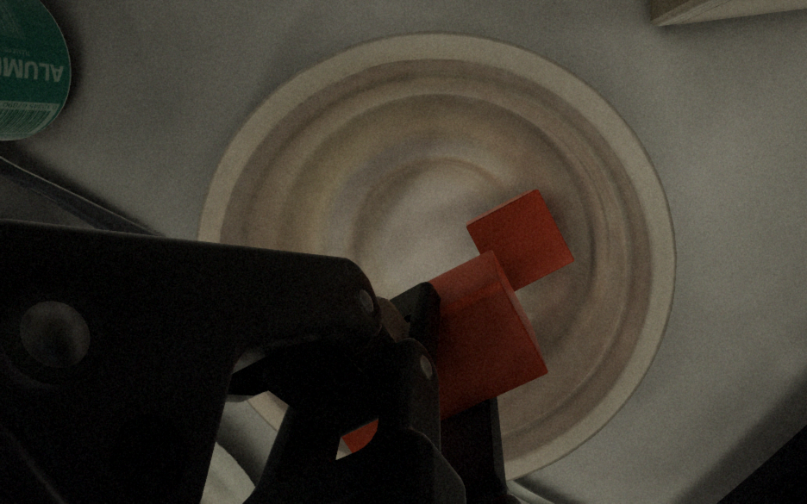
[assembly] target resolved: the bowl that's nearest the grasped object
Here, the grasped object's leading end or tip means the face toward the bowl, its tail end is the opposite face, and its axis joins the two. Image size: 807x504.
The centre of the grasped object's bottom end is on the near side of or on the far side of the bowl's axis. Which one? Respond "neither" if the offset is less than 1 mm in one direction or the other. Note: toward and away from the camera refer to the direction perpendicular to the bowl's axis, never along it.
far side
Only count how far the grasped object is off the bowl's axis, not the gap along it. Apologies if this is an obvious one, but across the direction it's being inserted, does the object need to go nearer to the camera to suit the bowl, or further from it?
nearer
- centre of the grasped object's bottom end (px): [430, 327]
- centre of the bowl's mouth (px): [432, 285]
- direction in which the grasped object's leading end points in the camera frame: [0.03, -0.23, 0.97]
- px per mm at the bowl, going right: 3.1
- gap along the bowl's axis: 2 mm
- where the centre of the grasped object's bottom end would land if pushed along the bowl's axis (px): [430, 325]
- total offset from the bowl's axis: 14 mm
